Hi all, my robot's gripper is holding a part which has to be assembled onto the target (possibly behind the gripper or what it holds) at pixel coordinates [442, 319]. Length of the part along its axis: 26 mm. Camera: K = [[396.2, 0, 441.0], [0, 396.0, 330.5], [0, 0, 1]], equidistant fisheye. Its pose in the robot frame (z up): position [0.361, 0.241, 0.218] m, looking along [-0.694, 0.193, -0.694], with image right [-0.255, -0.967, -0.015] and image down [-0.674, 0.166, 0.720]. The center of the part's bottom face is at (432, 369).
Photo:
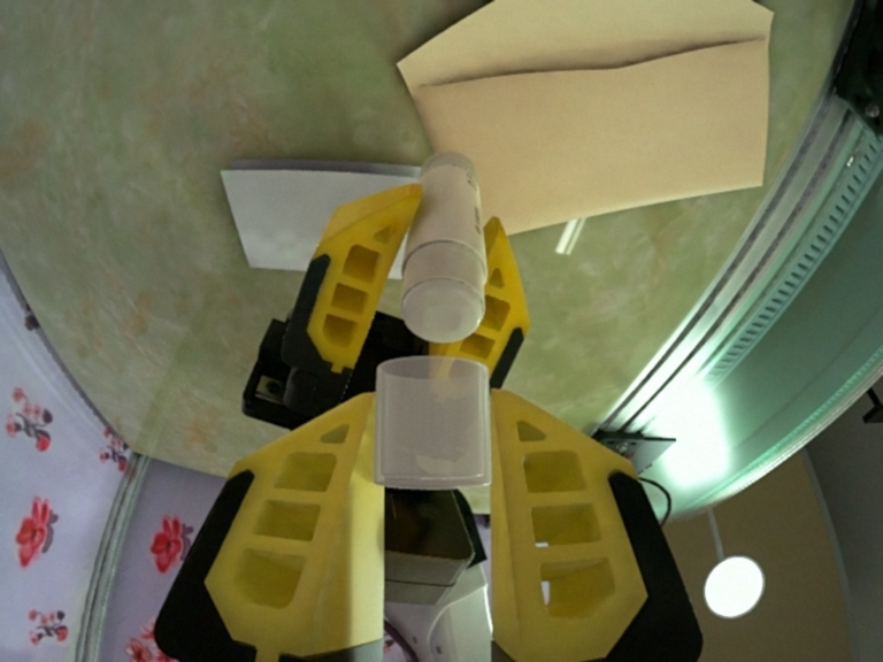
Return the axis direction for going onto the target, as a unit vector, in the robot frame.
[0.00, 0.00, -1.00]

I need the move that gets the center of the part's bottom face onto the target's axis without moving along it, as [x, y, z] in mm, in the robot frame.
[-0.4, -2.1, 0.0]

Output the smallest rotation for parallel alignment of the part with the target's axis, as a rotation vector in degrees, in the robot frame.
[6, 25, 0]

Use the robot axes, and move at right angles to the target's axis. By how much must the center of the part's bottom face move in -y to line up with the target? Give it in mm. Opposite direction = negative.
2.1

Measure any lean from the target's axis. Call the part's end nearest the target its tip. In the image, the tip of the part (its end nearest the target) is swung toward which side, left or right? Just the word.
left

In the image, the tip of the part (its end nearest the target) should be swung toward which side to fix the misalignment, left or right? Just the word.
right

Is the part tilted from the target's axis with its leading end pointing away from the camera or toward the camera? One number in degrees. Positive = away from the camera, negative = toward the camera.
-26

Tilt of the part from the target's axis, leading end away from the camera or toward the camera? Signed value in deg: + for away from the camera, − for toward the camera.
-26
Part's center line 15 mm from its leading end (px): (432, 434)
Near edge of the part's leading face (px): (433, 355)
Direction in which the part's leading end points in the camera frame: [0.00, -0.95, 0.31]
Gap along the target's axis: 16.2 mm
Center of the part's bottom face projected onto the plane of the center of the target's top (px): (434, 319)
